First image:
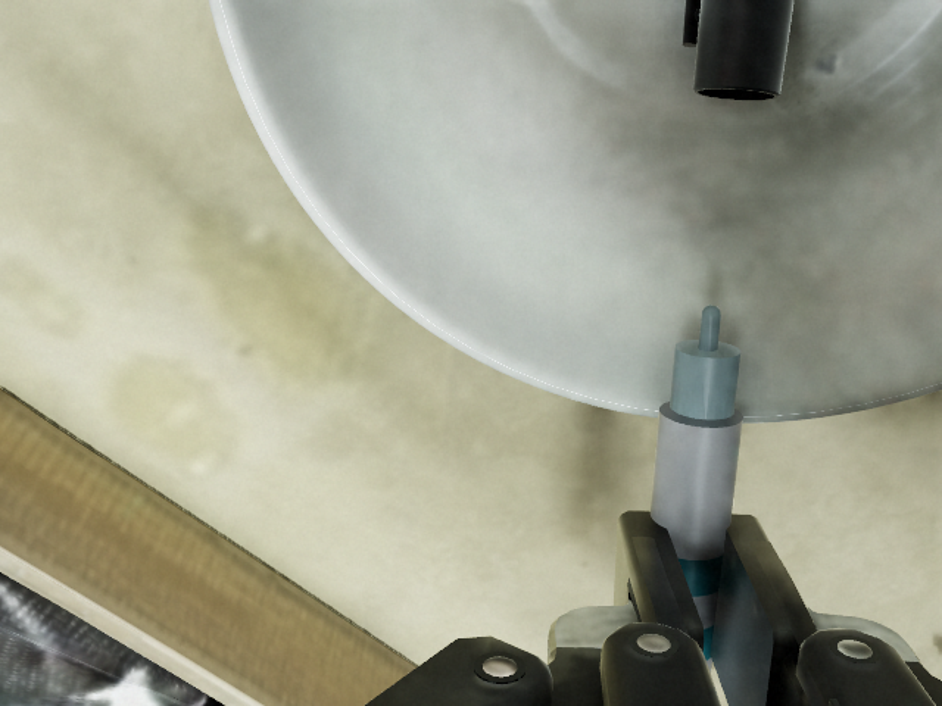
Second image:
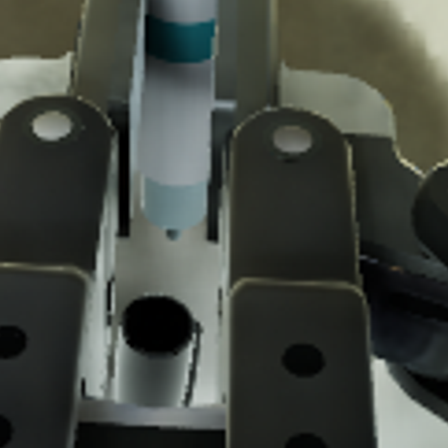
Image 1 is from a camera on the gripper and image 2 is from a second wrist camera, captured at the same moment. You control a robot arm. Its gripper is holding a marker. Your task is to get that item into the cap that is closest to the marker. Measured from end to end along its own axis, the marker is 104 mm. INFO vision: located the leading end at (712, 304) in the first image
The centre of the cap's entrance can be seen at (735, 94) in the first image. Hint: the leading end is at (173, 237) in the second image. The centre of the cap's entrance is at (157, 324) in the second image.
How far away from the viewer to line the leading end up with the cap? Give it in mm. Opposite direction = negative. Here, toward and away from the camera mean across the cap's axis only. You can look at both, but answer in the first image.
3.0
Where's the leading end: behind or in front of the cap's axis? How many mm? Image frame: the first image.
3.0 mm in front
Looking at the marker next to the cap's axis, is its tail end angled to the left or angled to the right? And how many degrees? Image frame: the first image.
1° right
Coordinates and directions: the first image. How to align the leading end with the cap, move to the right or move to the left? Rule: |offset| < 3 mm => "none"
none
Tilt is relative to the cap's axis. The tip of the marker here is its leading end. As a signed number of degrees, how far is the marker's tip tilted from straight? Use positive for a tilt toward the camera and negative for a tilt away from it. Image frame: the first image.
+10°
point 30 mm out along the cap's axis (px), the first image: (711, 301)
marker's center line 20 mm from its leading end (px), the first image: (699, 433)
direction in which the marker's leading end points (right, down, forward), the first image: [0.03, -0.96, -0.29]
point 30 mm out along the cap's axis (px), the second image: (170, 221)
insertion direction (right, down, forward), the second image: [-0.11, 0.55, 0.83]
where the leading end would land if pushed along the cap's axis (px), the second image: (159, 340)
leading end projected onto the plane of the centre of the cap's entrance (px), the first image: (737, 91)
